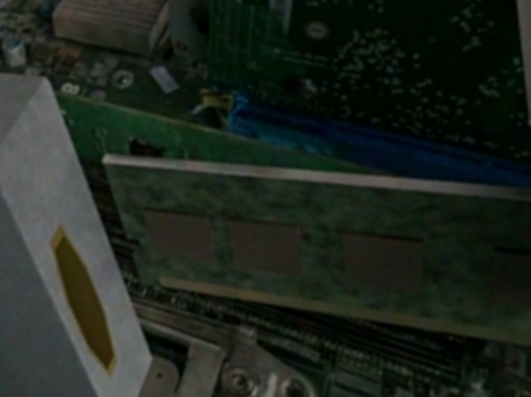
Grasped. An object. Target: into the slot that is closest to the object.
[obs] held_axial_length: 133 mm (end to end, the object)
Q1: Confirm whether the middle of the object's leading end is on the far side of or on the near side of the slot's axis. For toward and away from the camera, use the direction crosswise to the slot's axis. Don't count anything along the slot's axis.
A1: near side

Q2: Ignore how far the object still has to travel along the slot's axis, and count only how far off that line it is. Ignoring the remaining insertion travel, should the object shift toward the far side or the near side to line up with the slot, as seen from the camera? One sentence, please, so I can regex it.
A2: It should shift toward the far side.

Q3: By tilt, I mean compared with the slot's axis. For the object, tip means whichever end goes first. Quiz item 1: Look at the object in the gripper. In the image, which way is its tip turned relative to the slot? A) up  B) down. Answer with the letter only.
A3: B

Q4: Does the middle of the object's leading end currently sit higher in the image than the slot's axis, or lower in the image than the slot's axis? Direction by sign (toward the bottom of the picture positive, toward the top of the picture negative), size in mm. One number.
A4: -14.9

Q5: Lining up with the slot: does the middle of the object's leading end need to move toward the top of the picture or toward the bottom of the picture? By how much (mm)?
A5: 14.9 mm down

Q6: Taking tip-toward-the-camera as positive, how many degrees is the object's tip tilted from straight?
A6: 4 degrees

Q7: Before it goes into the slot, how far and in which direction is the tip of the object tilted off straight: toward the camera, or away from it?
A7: 4° toward the camera
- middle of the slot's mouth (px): (86, 307)
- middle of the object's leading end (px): (124, 223)
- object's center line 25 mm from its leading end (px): (282, 242)
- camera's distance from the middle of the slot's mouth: 13.6 cm
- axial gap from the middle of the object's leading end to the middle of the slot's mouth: 6.2 mm
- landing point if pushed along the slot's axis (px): (91, 216)
